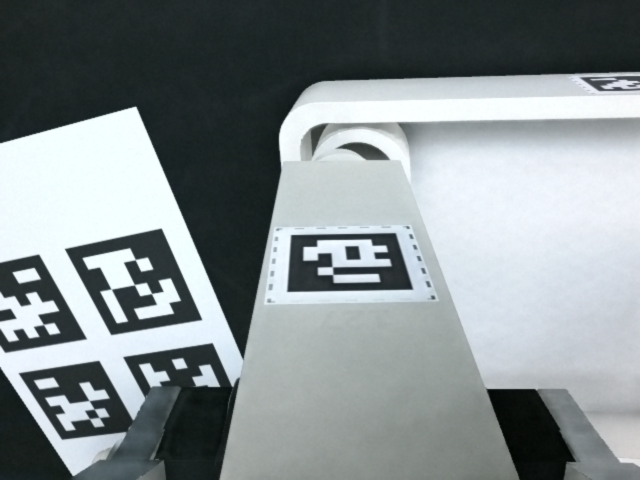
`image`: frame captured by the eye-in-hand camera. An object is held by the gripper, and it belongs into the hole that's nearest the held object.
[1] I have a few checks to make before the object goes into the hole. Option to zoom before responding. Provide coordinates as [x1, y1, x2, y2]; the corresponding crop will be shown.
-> [190, 50, 450, 310]
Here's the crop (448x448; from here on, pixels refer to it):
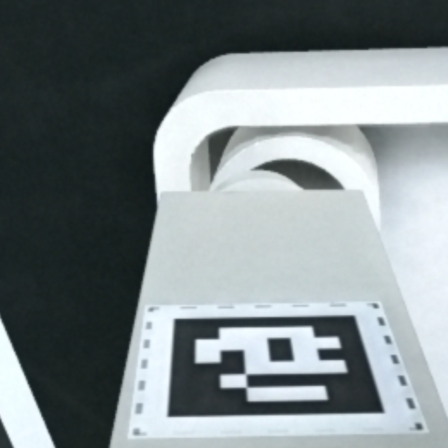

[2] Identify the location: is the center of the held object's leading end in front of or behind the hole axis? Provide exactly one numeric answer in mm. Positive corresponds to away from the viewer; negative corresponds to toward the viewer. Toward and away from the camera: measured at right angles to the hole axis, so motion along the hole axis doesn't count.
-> -1.4

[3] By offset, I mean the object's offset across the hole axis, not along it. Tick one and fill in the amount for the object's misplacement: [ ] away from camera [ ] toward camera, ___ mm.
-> Toward camera, 1.4 mm

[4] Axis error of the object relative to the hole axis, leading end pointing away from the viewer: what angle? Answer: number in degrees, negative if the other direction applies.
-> 2

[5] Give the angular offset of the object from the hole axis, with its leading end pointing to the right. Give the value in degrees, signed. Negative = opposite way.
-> -6

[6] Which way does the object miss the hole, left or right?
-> left

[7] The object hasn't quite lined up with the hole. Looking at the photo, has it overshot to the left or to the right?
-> It has overshot to the left.

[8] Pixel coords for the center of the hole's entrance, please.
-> (288, 222)

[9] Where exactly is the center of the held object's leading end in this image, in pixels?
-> (257, 222)

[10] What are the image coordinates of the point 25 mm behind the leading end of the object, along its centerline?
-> (260, 280)

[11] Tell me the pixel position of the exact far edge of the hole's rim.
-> (276, 281)

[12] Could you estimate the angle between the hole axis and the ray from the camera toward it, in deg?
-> 22

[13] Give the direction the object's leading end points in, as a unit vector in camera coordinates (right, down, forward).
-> [0.01, -0.46, 0.89]

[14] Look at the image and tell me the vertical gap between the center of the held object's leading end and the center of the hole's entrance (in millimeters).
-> 6.1

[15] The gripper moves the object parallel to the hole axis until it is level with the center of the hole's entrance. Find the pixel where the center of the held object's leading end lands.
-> (260, 209)

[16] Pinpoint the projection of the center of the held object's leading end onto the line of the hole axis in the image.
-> (286, 235)
